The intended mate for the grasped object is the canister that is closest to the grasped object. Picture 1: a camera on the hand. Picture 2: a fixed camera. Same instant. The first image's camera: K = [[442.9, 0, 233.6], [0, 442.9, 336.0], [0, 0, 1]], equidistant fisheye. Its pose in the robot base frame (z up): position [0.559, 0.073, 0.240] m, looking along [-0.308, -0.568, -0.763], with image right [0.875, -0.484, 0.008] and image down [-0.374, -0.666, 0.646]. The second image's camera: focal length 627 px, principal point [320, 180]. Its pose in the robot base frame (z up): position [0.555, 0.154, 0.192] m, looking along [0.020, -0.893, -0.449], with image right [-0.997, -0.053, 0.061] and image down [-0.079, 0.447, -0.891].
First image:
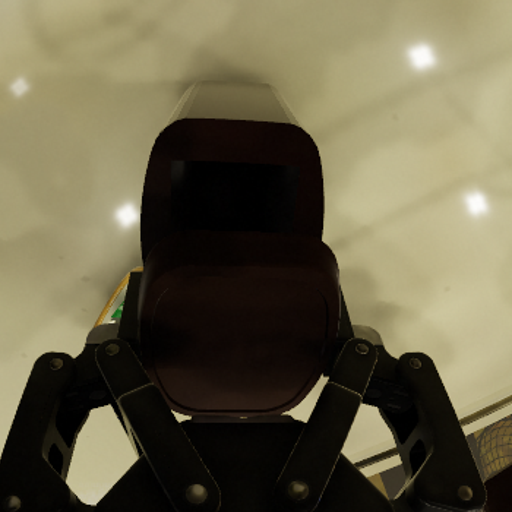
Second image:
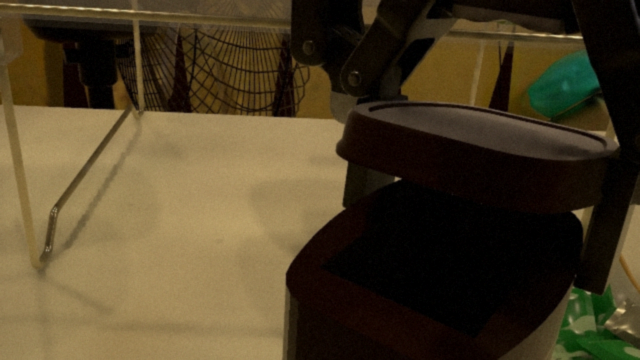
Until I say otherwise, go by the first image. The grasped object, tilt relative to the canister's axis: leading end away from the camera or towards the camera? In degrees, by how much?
13.7 degrees towards
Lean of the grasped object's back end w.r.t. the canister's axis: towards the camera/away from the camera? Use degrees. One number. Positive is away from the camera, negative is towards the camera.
13.7
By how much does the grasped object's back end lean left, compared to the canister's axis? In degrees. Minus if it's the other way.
-0.9
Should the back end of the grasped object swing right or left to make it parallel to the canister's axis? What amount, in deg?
0.9 degrees left
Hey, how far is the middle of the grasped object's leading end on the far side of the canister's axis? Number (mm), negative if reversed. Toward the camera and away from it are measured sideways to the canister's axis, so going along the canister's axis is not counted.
28.8
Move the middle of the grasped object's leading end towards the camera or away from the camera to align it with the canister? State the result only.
Towards
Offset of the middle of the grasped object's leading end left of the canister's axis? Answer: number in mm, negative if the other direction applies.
-1.5
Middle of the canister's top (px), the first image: [230, 246]
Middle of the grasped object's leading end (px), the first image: [235, 331]
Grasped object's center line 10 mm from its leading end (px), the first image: [236, 354]
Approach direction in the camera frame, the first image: [-0.01, -0.65, 0.76]
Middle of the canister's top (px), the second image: [447, 245]
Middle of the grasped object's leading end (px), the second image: [484, 165]
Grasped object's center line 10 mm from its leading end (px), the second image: [492, 132]
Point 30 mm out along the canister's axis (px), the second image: [465, 144]
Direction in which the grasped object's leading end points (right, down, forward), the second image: [-0.17, 0.95, 0.25]
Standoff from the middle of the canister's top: 13.1 mm
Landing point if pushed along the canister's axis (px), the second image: [476, 203]
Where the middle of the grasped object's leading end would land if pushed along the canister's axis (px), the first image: [235, 310]
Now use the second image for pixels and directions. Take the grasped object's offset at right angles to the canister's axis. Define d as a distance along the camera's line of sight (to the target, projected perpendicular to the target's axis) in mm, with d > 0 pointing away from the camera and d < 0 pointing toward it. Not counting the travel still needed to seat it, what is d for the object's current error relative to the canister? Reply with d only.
28.2
